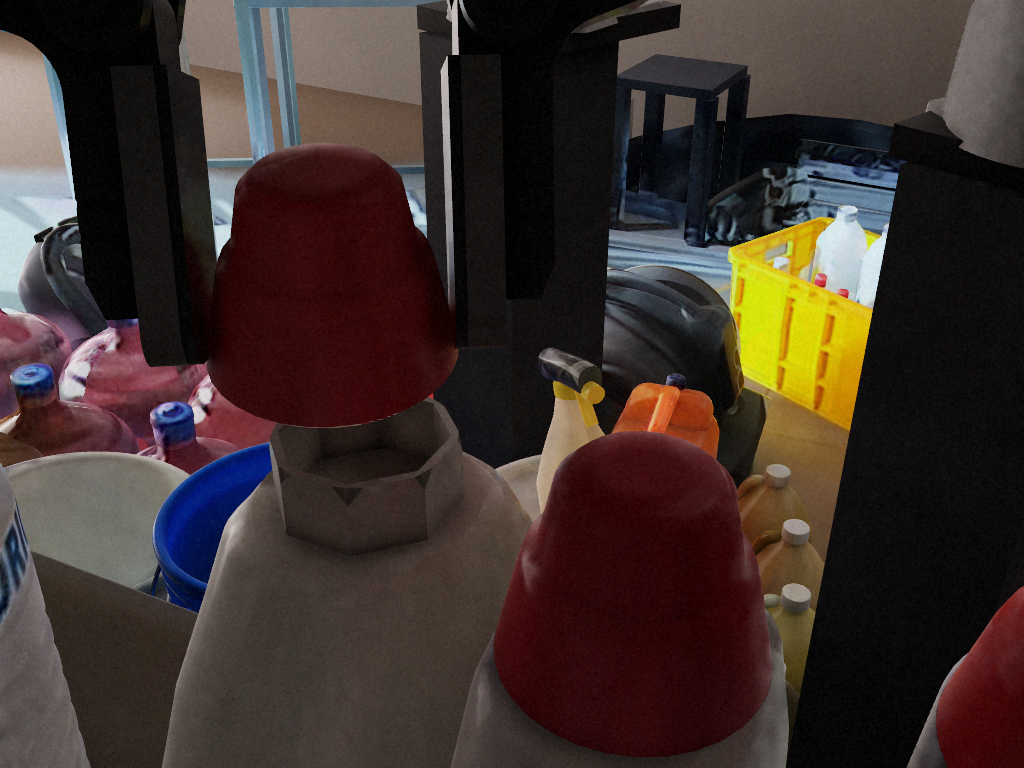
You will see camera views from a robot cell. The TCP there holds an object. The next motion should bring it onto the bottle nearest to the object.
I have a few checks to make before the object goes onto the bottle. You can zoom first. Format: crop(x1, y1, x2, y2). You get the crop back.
crop(60, 70, 610, 620)
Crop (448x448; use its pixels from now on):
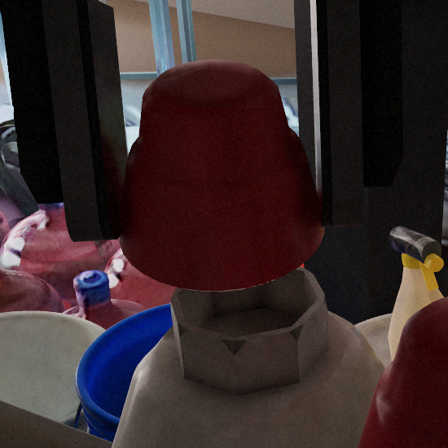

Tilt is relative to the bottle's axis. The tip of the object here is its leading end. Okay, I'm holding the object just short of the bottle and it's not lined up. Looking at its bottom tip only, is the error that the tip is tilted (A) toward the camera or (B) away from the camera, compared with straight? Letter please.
B
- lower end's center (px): (223, 231)
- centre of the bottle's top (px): (248, 295)
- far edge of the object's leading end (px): (220, 177)
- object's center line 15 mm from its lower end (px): (217, 156)
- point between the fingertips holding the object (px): (220, 187)
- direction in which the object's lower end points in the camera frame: [-0.03, 0.80, 0.61]
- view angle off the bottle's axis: 57.6°

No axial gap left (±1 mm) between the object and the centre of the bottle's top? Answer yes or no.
no
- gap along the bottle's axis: 13 mm
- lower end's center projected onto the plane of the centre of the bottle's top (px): (229, 296)
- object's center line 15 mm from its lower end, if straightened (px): (216, 151)
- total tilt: 7.2°
